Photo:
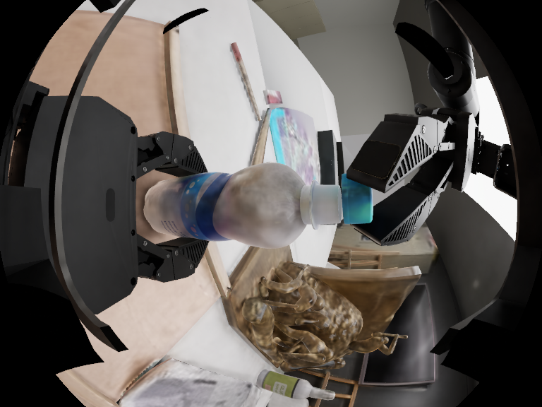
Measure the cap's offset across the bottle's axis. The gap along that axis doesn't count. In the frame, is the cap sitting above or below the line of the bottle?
Above
